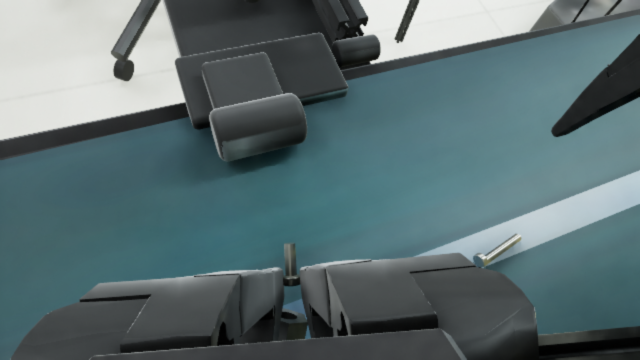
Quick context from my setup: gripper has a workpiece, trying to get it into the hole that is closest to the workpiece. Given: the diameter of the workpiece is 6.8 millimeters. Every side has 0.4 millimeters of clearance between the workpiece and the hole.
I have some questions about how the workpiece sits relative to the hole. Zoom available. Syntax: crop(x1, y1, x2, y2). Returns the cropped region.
crop(230, 220, 340, 330)
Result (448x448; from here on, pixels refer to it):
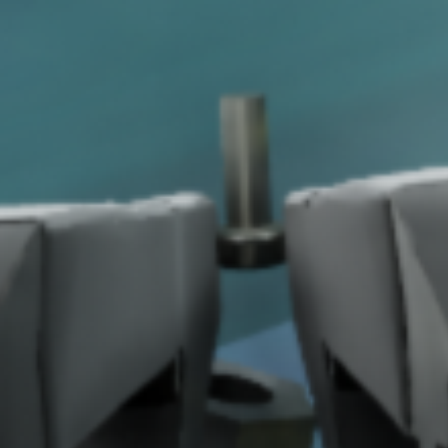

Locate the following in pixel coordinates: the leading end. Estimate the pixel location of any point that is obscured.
(252, 262)

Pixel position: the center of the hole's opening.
(230, 388)

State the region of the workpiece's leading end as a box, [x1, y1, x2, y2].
[213, 252, 292, 272]

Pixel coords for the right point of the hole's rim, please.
(274, 397)

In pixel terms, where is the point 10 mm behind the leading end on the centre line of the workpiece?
(246, 145)

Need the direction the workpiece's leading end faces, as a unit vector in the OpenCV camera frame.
[0.05, 1.00, 0.00]

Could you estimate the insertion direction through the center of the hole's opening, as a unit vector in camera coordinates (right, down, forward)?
[-0.19, 0.98, -0.02]

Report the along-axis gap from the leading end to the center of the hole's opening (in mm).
11

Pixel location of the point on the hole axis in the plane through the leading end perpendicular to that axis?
(255, 262)

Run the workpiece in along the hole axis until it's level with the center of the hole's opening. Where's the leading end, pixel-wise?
(227, 387)

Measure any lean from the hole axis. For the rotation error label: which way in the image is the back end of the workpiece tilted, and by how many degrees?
Left, 14°
